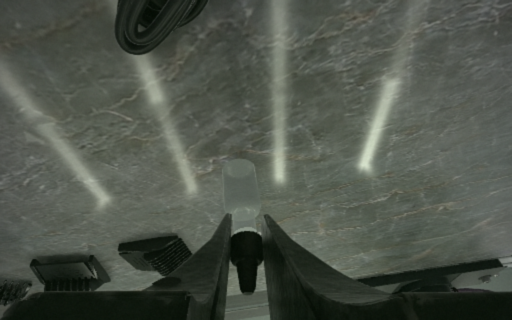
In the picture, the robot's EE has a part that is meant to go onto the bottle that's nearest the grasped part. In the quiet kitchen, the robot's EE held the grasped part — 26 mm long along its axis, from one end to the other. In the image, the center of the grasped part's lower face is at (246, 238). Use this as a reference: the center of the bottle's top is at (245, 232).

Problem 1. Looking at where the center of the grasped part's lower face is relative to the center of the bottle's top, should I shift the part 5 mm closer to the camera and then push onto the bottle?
No. That move goes the wrong way. Swing the part's tail end 4 deg right, pivoting on its leading end. Shift the part 5 mm farther from the camera. Then slide it straight on.
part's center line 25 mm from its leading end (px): (247, 292)
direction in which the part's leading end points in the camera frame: [-0.05, -0.74, 0.68]
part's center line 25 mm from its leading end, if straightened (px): (251, 292)
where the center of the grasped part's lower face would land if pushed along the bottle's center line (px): (245, 228)
